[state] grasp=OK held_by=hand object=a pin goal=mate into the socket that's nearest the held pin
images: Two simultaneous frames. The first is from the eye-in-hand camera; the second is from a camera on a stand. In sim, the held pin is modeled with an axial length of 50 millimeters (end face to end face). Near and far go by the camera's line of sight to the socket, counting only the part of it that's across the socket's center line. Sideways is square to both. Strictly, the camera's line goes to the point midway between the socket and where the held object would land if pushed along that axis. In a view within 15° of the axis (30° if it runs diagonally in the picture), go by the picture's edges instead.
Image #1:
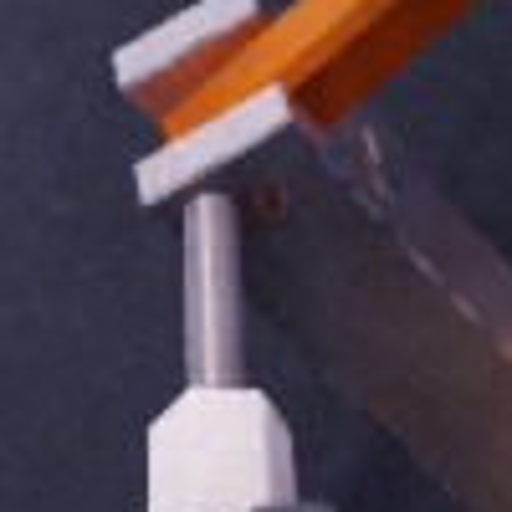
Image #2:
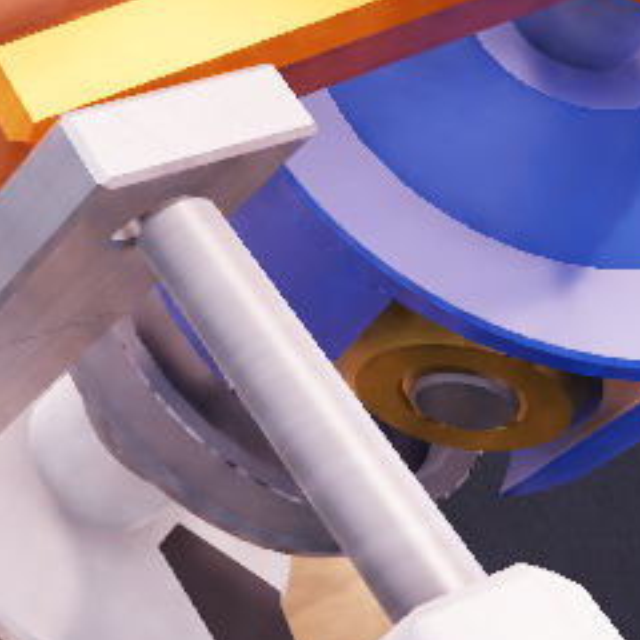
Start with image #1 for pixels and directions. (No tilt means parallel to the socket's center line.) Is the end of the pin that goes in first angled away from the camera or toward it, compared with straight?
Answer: away

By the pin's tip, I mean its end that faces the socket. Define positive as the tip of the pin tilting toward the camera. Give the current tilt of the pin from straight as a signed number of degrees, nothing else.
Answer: -8

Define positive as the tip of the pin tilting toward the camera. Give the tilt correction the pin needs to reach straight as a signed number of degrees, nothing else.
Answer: 8

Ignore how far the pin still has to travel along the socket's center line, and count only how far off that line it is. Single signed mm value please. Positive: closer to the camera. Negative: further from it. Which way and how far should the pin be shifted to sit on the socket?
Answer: -4.4

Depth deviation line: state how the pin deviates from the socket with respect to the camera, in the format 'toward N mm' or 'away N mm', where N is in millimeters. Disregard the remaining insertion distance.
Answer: toward 4.4 mm

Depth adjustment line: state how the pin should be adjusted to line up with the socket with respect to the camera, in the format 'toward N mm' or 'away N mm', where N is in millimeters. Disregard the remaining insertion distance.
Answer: away 4.4 mm

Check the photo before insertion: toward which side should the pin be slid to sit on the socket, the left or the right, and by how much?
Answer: The right, 5.2 mm

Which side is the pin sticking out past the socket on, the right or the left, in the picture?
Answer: left

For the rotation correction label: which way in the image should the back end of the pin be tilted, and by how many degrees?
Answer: Right, 8°

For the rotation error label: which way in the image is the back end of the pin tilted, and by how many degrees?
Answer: Left, 8°
